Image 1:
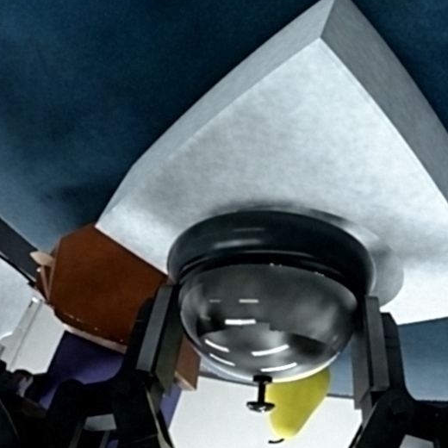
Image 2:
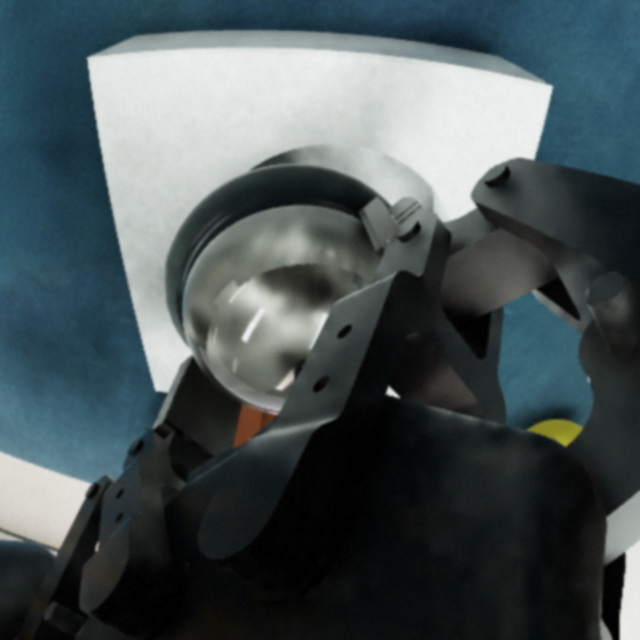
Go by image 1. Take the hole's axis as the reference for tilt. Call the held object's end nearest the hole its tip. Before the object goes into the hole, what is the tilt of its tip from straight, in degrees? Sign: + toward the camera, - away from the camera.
-2°
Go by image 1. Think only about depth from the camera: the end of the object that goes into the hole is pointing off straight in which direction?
Away from the camera
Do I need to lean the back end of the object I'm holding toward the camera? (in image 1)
No.
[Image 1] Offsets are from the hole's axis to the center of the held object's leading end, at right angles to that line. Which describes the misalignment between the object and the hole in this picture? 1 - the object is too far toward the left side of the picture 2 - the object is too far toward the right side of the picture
1
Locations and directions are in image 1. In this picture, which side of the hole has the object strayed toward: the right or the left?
It has strayed toward the left.
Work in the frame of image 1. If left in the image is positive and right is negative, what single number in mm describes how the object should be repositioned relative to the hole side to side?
-12.2 mm
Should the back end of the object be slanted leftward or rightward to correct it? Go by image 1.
It should be slanted leftward.
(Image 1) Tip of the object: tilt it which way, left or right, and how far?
11° to the right
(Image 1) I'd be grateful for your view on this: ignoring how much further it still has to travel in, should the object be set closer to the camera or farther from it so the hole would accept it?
farther
